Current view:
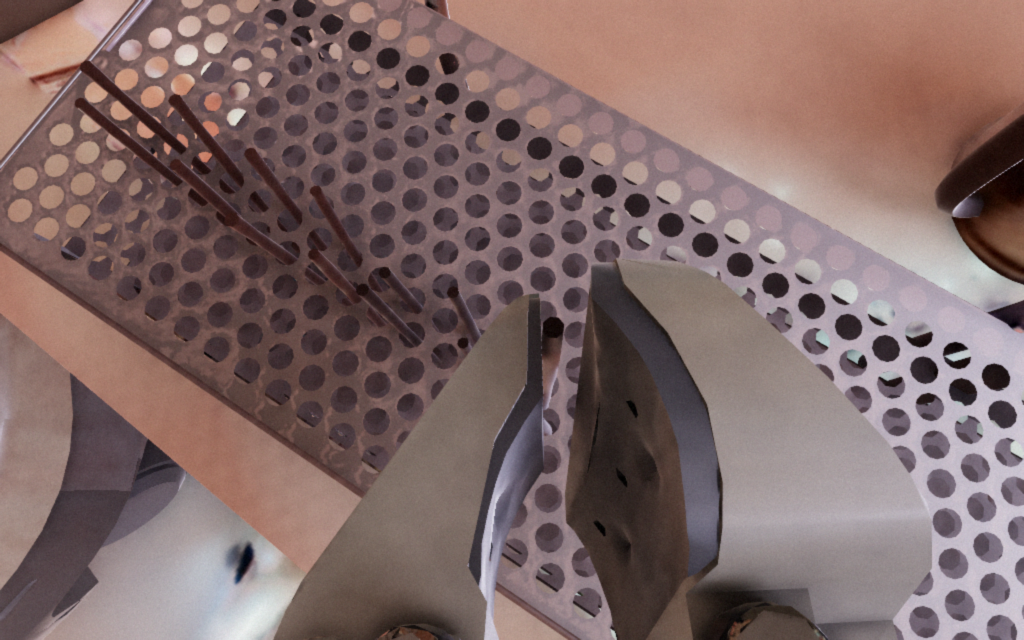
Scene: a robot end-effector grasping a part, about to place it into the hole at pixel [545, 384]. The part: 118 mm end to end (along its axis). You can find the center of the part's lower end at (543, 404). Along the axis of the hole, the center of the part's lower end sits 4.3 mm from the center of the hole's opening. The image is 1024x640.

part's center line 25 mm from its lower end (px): (544, 396)
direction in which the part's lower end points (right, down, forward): [0.03, 0.20, 0.98]

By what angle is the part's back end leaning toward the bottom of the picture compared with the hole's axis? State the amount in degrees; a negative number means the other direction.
2

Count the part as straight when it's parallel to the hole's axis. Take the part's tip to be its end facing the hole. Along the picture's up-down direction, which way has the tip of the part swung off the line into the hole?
Upward

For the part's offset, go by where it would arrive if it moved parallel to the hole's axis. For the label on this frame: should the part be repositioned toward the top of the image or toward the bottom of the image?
Top

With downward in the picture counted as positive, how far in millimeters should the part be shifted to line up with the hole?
-6.3 mm
